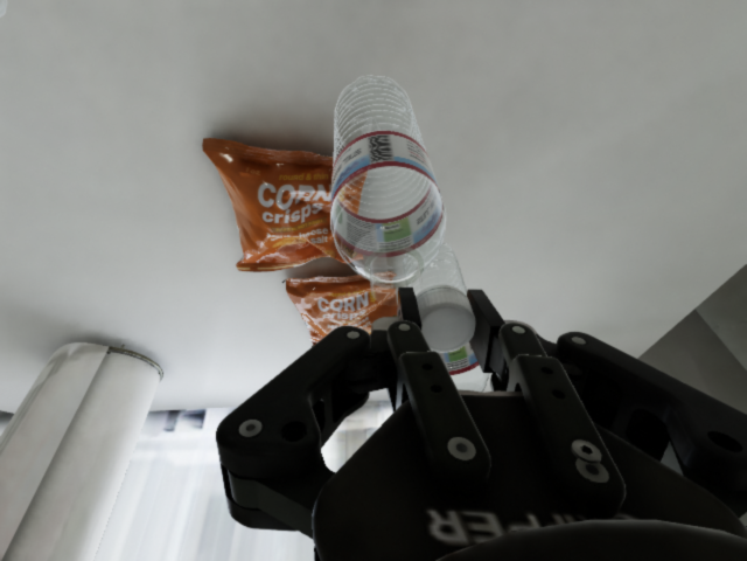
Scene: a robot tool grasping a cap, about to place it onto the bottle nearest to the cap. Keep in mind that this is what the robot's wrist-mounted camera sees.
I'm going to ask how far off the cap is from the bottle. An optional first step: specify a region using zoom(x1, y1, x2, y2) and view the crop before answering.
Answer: zoom(330, 170, 530, 370)
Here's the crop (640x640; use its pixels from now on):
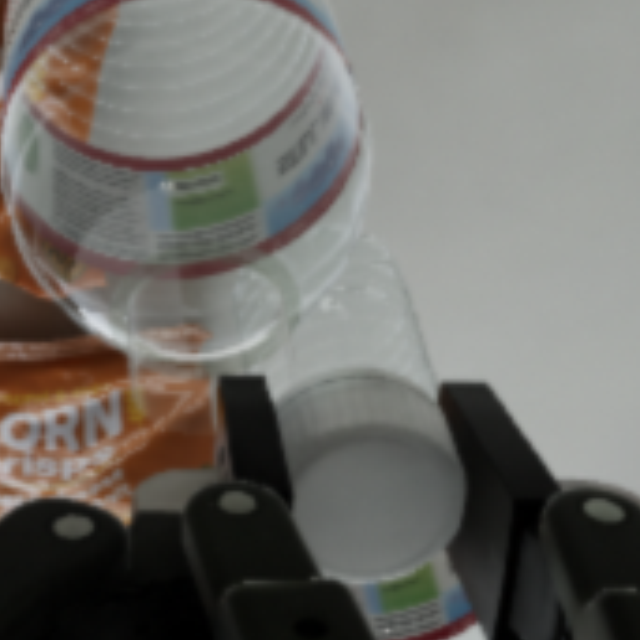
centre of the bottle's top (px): (205, 318)
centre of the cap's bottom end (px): (351, 449)
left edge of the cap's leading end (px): (256, 464)
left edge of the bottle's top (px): (111, 335)
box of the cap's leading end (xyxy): [256, 367, 448, 524]
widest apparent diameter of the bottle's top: 193 px
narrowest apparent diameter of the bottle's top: 131 px
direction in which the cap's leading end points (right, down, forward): [0.02, -0.50, 0.87]
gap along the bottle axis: 21.6 mm
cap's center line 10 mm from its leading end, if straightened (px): (364, 505)
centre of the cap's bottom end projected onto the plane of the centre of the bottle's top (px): (326, 342)

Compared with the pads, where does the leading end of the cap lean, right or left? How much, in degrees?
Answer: right, 1°

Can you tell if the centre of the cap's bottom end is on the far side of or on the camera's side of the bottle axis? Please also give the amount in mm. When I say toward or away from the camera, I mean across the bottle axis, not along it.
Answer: far side, 10.7 mm

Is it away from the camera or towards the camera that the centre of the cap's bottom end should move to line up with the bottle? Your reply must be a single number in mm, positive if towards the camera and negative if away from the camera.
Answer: +10.7

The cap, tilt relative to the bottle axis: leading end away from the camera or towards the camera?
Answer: away
